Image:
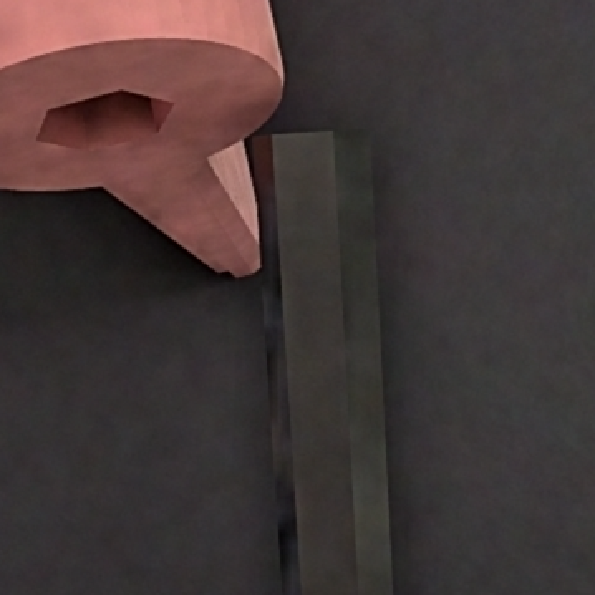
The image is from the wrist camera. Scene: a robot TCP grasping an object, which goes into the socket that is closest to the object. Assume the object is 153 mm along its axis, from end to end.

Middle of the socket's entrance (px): (104, 122)
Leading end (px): (310, 132)
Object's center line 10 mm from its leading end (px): (322, 347)
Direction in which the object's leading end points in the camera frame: [-0.06, -0.97, -0.23]
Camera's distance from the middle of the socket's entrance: 7.3 cm
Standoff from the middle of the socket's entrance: 1.8 mm
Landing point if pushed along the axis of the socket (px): (302, 96)

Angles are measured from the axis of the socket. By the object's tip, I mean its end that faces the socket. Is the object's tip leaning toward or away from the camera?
It's leaning toward the camera.

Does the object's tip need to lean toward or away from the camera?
It needs to lean away from the camera.

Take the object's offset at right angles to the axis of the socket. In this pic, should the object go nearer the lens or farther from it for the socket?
Nearer

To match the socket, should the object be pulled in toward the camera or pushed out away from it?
Pulled in

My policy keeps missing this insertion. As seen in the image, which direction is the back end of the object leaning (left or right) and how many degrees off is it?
Left, 8 degrees
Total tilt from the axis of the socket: 21°
